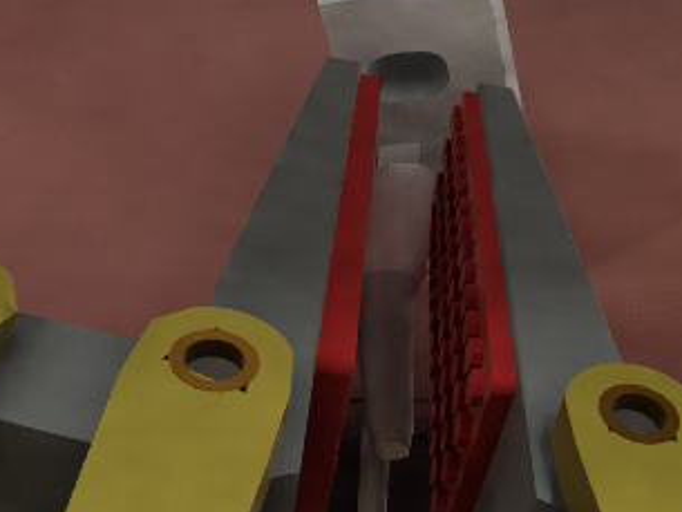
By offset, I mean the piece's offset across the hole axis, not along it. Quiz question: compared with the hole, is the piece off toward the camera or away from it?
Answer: Away from it
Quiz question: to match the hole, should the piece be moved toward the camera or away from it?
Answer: Toward it
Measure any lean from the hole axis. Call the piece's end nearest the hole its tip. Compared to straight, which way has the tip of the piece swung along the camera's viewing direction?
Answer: Toward the camera
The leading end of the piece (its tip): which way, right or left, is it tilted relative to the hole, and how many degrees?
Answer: Left, 1.6°
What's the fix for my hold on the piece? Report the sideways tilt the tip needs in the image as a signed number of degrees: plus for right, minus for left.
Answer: 1.6°
